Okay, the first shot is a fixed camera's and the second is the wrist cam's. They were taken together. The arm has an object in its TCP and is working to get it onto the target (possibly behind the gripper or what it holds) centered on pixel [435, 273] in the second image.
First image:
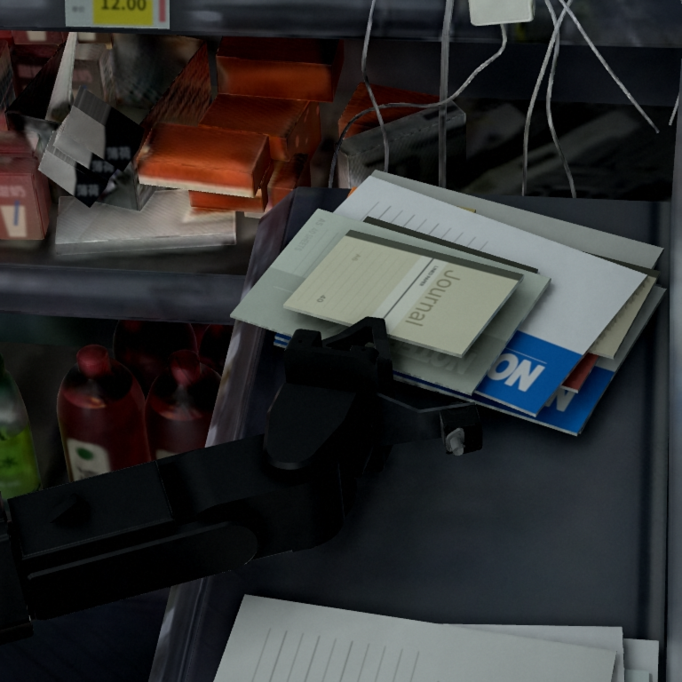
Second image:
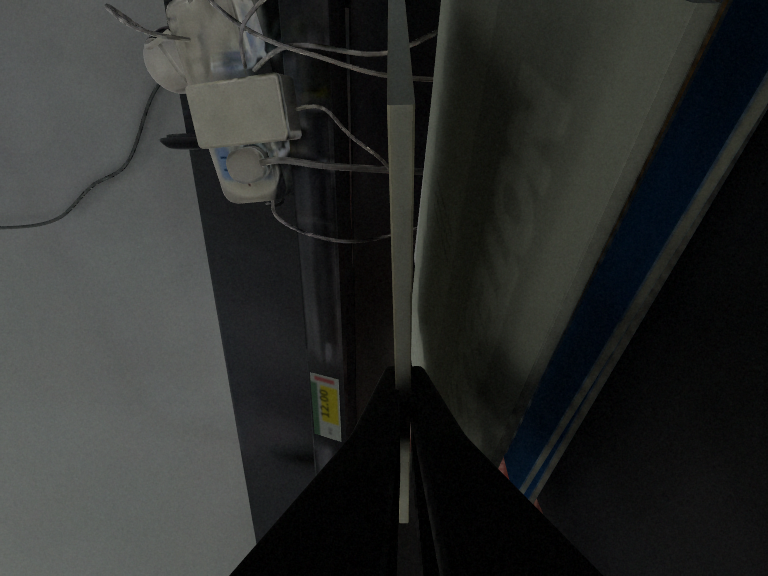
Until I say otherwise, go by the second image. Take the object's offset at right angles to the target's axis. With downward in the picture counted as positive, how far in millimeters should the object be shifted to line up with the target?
-1 mm

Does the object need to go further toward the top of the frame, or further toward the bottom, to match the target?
Further toward the top

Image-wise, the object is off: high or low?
Low

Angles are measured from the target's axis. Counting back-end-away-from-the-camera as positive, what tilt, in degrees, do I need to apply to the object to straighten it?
-4 degrees

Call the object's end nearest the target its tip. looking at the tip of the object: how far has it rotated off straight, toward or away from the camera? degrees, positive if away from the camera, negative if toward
-4°

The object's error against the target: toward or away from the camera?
Toward
